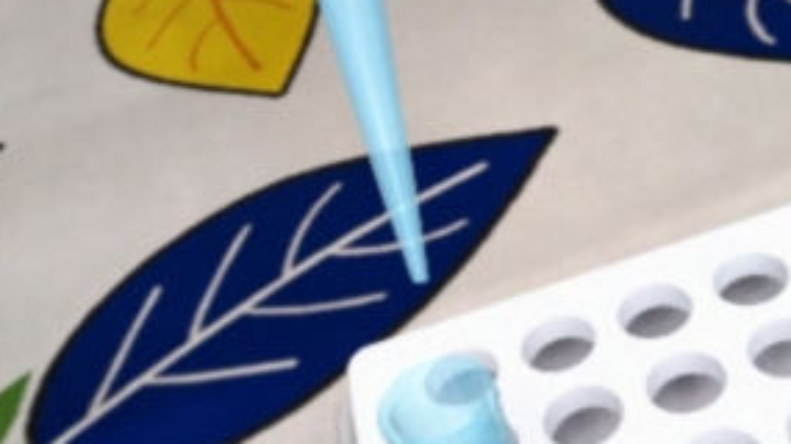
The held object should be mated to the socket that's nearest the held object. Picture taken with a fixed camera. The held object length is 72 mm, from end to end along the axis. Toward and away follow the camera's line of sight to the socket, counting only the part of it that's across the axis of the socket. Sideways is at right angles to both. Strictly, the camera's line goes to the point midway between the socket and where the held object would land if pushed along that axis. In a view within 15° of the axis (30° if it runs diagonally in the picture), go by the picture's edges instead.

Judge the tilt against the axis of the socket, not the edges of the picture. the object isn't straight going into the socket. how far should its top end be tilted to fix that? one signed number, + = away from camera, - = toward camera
-20.2°
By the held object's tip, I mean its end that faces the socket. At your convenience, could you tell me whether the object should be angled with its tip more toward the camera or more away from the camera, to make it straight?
Away
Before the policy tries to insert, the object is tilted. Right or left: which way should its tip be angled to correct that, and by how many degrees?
Right, 8.9 degrees
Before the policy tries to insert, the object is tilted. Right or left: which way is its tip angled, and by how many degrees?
Left, 8.9 degrees
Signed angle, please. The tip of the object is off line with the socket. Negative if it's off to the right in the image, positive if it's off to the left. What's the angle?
8.9°
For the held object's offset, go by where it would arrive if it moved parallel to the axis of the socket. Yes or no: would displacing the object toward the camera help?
Yes
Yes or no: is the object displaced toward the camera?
No
